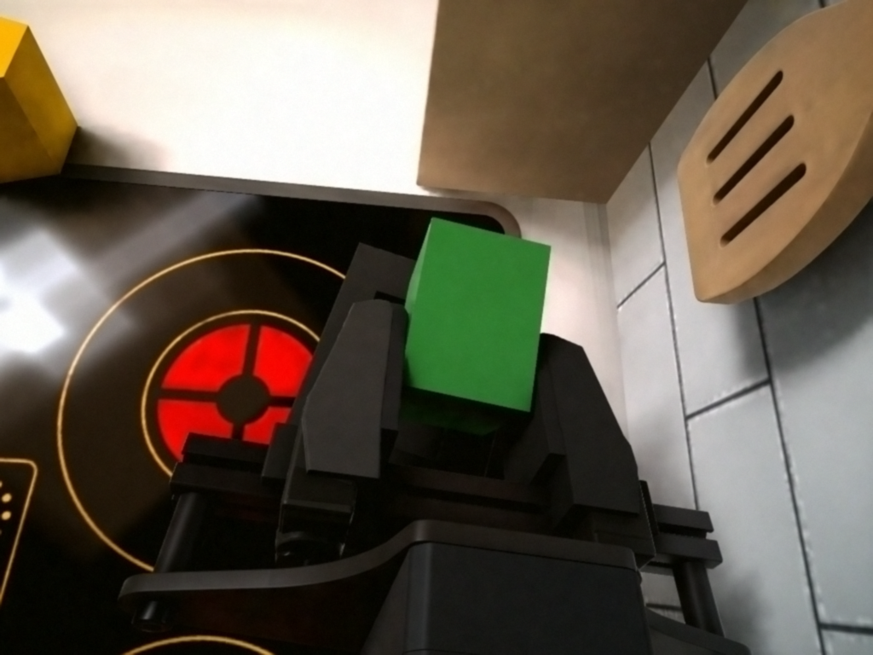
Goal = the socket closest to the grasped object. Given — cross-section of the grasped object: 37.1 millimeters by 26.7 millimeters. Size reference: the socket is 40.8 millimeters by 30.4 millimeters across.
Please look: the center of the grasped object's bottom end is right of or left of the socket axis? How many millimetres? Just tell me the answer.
8.8 mm right
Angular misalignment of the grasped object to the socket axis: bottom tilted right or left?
left
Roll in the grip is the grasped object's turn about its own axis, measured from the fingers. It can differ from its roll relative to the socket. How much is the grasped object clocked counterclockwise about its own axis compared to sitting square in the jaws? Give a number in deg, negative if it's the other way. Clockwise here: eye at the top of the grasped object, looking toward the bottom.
-3
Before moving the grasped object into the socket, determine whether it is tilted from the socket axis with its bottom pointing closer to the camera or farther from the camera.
farther
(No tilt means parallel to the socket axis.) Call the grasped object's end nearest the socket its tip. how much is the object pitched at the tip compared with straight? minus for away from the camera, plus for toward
-4°
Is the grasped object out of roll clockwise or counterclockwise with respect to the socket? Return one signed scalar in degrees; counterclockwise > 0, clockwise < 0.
7
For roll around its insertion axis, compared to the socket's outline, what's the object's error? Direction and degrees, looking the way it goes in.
Counterclockwise 7°
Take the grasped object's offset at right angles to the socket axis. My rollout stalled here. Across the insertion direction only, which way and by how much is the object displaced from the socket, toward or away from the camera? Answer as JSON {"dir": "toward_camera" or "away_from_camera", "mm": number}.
{"dir": "away_from_camera", "mm": 5.7}
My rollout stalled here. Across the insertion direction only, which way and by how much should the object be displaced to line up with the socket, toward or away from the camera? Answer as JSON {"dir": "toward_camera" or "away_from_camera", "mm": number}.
{"dir": "toward_camera", "mm": 5.7}
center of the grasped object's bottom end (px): (445, 357)
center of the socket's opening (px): (405, 371)
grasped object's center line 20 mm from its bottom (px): (460, 336)
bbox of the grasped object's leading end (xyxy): [381, 282, 503, 436]
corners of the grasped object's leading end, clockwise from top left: (409, 282), (503, 304), (483, 436), (381, 415)
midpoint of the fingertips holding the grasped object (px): (456, 347)
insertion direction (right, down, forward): [-0.12, 0.38, 0.92]
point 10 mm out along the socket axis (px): (408, 359)
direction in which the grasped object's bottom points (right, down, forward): [-0.17, 0.29, 0.94]
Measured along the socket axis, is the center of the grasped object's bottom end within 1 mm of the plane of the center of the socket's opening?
no
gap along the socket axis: 5.1 mm
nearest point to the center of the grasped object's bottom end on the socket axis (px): (407, 365)
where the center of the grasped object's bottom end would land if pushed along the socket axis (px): (442, 363)
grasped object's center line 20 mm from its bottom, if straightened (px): (456, 328)
